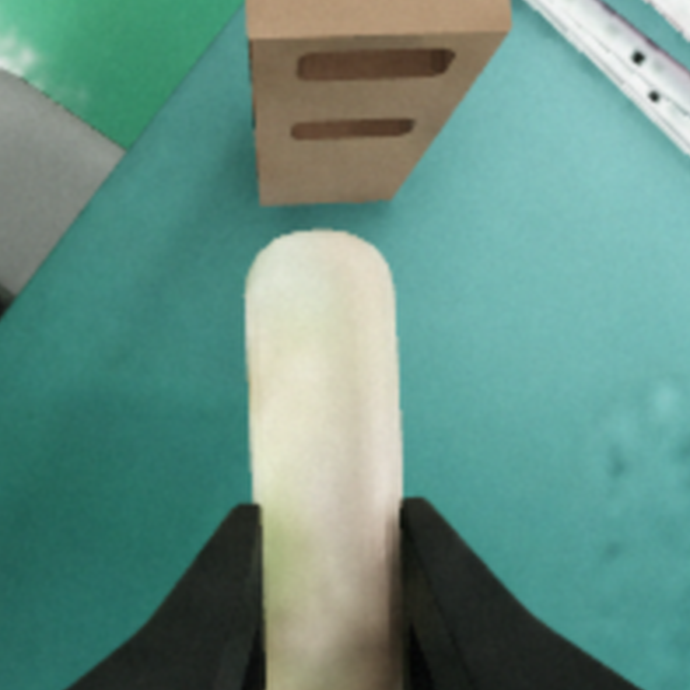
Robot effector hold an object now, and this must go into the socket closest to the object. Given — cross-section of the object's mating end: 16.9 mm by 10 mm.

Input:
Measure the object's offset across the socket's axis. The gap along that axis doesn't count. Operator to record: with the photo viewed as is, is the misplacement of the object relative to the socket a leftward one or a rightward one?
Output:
Leftward

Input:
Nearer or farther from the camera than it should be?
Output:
farther

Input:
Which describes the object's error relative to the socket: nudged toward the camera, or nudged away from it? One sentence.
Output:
It's nudged away from the camera.

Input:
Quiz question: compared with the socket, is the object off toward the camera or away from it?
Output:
Away from it
